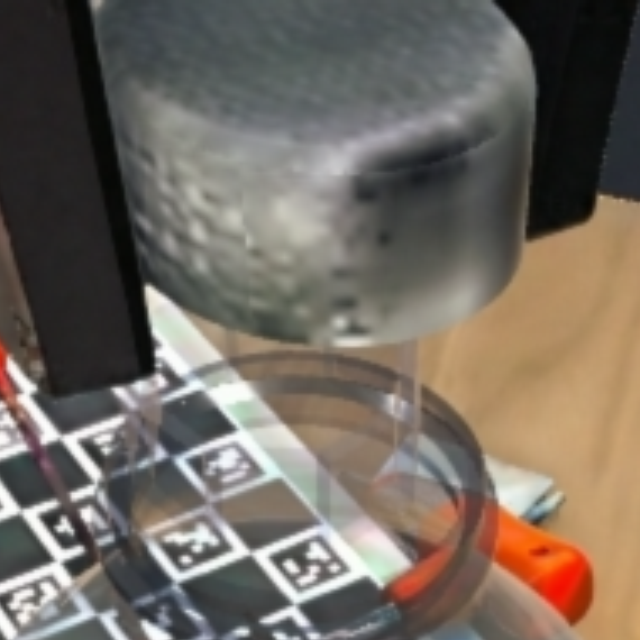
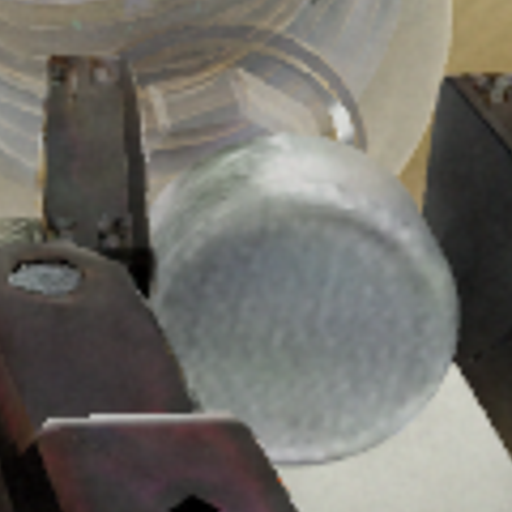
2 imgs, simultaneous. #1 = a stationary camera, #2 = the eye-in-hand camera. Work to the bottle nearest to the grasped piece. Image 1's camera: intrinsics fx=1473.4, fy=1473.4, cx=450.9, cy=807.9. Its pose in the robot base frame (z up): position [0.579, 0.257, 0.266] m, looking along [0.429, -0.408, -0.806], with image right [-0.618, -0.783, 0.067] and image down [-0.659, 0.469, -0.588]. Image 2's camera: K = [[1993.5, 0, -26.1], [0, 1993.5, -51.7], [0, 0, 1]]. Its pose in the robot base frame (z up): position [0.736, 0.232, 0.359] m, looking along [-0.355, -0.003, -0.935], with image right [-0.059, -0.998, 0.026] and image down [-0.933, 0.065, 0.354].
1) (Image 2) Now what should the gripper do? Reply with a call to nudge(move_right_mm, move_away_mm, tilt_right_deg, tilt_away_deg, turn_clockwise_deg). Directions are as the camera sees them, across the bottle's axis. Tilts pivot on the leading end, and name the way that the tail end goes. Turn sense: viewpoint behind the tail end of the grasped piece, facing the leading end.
nudge(-3.2, -1.5, 0, -1, 0)
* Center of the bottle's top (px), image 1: [271, 363]
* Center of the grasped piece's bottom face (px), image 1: [319, 215]
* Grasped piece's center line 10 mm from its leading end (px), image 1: [321, 59]
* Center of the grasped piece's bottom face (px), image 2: [280, 272]
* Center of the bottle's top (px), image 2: [221, 210]
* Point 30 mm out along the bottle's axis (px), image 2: [277, 400]
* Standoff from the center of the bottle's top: 10.2 mm
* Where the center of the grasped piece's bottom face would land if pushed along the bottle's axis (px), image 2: [260, 214]
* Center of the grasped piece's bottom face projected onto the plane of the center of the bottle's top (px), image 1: [320, 351]
